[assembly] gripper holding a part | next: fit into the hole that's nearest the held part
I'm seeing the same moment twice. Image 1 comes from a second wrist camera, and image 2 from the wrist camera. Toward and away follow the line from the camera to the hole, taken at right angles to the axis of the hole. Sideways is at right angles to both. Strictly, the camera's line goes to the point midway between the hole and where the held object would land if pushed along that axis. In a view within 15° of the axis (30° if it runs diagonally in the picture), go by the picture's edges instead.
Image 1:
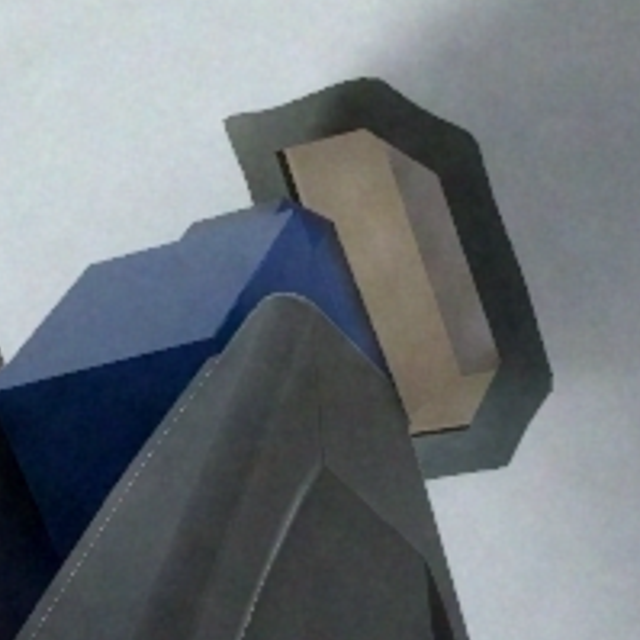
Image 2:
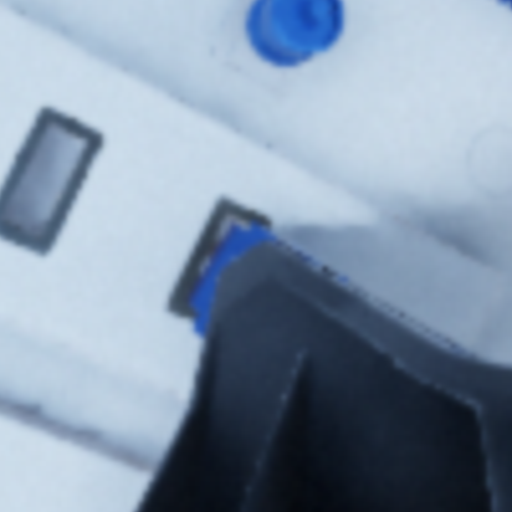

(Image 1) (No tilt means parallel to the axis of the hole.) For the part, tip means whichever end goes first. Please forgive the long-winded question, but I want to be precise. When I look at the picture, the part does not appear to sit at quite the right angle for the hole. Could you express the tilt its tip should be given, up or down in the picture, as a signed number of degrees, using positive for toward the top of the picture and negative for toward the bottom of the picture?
-12°
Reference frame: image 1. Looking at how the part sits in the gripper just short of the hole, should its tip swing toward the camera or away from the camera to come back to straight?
Its tip should swing 11° toward the camera.
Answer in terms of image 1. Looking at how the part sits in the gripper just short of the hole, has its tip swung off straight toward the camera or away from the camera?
Its tip has swung 11° away from the camera.
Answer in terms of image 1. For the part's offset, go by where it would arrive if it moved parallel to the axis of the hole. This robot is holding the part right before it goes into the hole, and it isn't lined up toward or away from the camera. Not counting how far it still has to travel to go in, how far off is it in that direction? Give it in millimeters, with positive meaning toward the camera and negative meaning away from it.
-2.1 mm
